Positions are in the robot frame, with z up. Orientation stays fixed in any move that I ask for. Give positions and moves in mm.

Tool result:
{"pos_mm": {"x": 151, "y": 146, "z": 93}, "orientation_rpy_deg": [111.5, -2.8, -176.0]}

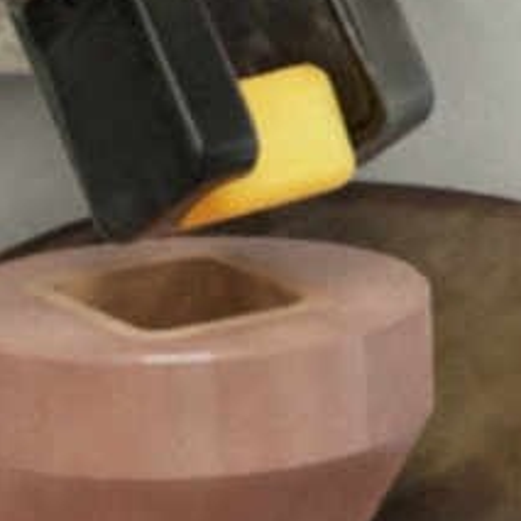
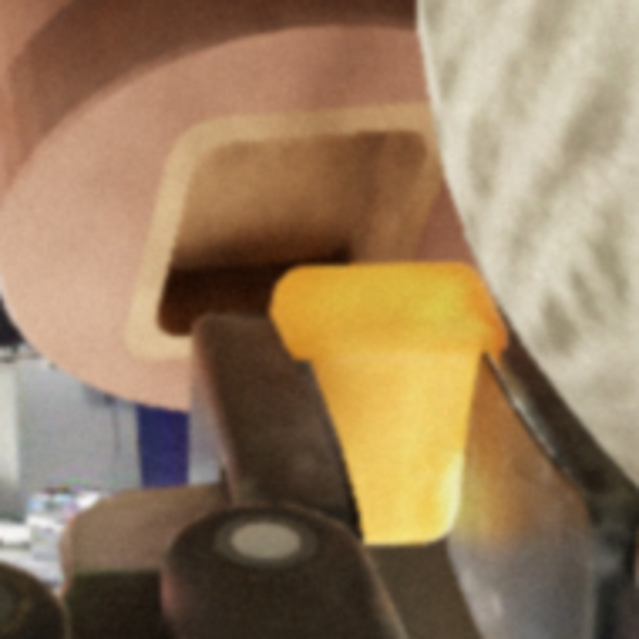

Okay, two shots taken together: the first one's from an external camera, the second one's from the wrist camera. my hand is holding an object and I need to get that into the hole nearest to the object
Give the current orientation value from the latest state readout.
[111.5, -2.8, -176.0]

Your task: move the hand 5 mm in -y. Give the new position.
{"x": 151, "y": 141, "z": 93}
